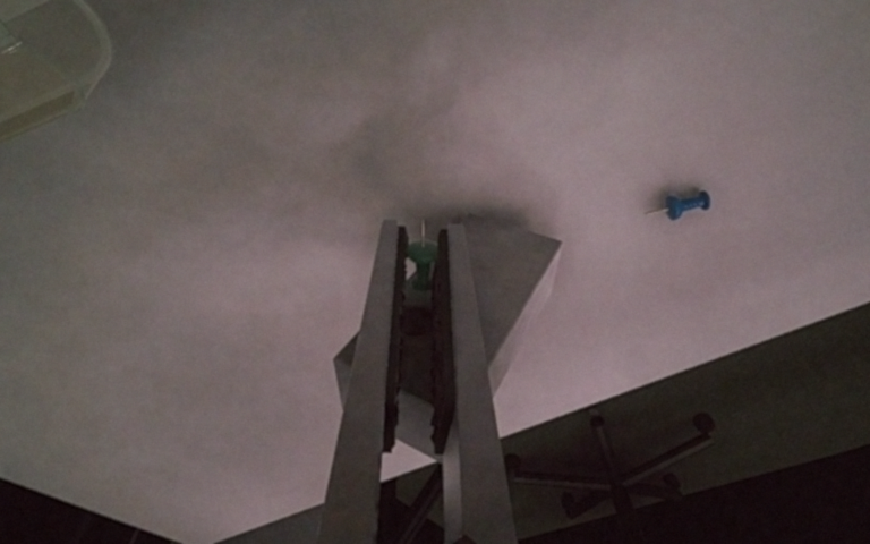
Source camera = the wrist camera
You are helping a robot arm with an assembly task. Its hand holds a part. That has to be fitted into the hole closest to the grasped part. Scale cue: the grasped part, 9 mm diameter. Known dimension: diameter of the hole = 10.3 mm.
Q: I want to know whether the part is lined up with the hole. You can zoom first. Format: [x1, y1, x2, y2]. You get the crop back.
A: [290, 180, 490, 380]
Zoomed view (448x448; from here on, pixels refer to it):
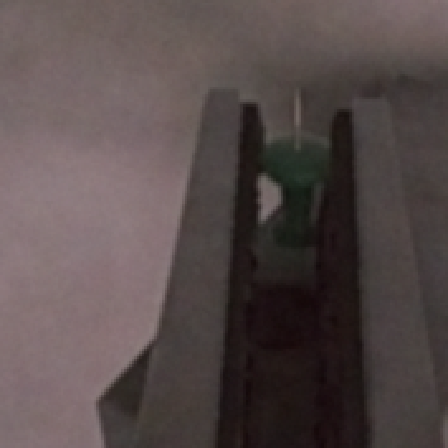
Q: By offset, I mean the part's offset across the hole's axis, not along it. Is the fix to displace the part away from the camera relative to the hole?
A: No
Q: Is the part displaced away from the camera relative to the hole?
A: Yes
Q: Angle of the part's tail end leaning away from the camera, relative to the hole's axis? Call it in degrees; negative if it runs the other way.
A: 1
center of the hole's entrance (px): (279, 313)
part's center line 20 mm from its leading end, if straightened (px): (297, 101)
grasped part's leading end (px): (297, 233)
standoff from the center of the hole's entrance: 4.7 mm
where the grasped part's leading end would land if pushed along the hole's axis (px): (296, 260)
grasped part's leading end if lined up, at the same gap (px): (279, 285)
